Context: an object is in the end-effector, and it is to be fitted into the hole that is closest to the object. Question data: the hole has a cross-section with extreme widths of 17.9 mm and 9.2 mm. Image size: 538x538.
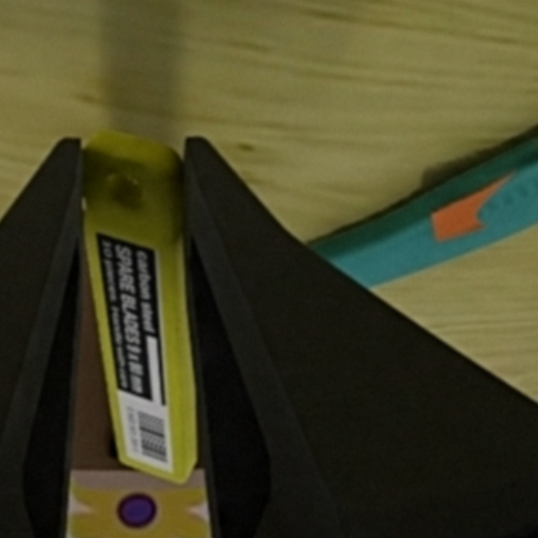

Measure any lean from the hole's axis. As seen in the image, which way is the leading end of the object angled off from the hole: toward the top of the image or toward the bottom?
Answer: bottom
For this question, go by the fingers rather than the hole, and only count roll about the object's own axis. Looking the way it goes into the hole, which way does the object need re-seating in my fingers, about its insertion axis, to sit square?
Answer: Counterclockwise
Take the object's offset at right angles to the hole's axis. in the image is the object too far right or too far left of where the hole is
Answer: too far right
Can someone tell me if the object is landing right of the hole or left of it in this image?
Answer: It's landing right of it.
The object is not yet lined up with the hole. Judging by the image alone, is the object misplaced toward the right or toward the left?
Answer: Toward the right
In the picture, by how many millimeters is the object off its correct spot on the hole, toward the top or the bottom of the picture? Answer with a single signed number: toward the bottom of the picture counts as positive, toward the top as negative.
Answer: +6.7 mm
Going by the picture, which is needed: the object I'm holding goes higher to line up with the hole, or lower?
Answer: higher
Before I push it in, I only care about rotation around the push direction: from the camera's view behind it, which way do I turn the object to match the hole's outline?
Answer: Counterclockwise
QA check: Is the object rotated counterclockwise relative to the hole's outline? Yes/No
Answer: No
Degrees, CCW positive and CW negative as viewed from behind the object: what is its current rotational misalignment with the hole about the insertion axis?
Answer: -25°
